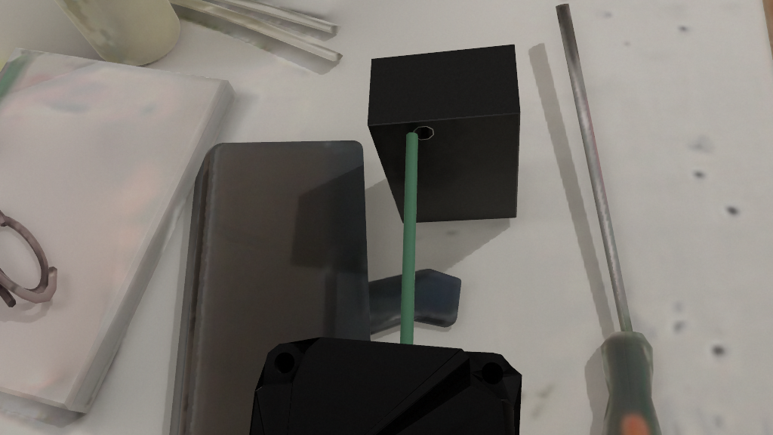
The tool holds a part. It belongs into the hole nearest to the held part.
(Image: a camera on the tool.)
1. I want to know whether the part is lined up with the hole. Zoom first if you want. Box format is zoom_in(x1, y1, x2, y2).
zoom_in(350, 100, 450, 200)
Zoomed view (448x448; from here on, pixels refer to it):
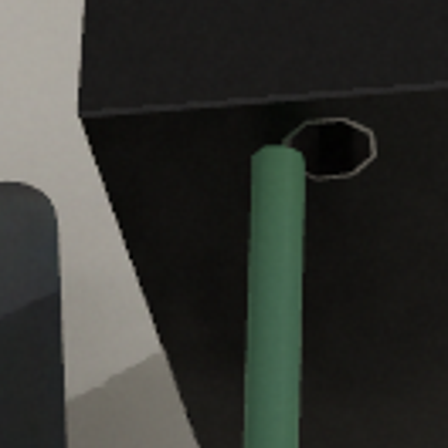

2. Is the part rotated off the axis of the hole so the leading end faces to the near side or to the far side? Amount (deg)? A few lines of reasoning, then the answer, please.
Leading end at (279, 159)
20 mm back along its center line: (273, 366)
If it were straight, that would be at (275, 356)
The difference has a component of 11.5 px to the far side
At about 6.04 px/mm, that's 11.5 / 6.04 = 1.9 mm
Its back end leans asin(1.9 / 20) = 5° that way, so its leading end points to the near side
So: 5° to the near side

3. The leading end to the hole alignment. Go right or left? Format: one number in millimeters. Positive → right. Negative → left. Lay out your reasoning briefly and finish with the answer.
Leading end at (279, 159), hole at (330, 149)
Gap along the axis ≈ 2.4 mm
Pushed straight in, it lands at (279, 136)
Its miss has a component of 50.6 px left
Scale that way ≈ 11.43 px/mm
Offset = 50.6 / 11.43 = 4.4 mm
So: 4.4

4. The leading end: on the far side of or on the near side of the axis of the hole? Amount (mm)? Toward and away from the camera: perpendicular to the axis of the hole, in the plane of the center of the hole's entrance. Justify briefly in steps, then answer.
Leading end at (279, 159), hole at (330, 149)
Gap along the axis ≈ 2.4 mm
Pushed straight in, it lands at (279, 136)
Its miss has a component of 12.7 px to the near side
Scale that way ≈ 6.63 px/mm
Offset = 12.7 / 6.63 = 1.9 mm
So: 1.9 mm to the near side

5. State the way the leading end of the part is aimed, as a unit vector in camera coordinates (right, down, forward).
[0.04, -0.93, 0.36]

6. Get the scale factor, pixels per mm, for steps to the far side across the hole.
6.6

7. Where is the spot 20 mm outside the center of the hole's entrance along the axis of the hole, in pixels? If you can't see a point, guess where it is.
(328, 343)
